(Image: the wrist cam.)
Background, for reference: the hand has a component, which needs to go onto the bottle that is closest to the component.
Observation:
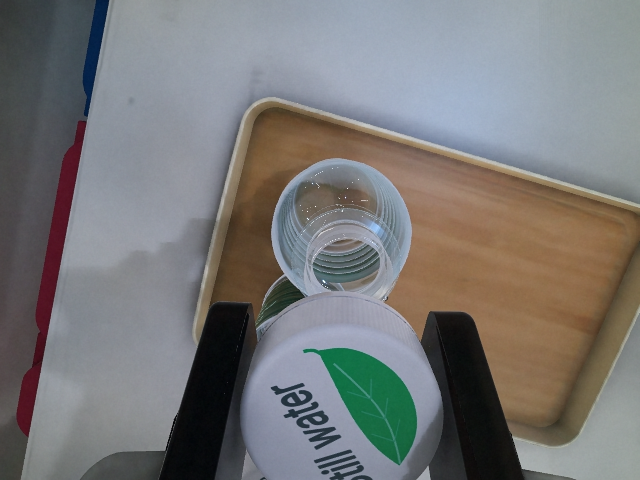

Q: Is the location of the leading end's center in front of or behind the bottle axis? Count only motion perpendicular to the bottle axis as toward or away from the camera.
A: behind
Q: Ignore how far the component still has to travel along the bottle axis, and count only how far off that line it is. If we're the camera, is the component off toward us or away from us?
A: away from us
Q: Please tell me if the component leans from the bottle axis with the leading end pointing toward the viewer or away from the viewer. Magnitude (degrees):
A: 1 degree away
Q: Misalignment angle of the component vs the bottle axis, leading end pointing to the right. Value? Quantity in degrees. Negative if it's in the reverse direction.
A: 0
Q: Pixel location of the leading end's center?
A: (338, 374)
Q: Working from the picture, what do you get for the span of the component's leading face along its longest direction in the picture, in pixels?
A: 174
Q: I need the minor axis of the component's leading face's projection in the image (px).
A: 160
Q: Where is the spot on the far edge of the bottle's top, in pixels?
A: (352, 319)
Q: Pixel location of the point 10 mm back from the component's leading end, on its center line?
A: (340, 404)
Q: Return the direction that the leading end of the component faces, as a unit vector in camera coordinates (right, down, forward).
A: [0.02, -0.18, 0.98]
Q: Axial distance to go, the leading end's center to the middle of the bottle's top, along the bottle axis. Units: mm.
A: 41.9 mm
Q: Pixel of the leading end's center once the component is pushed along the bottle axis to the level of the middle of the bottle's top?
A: (334, 299)
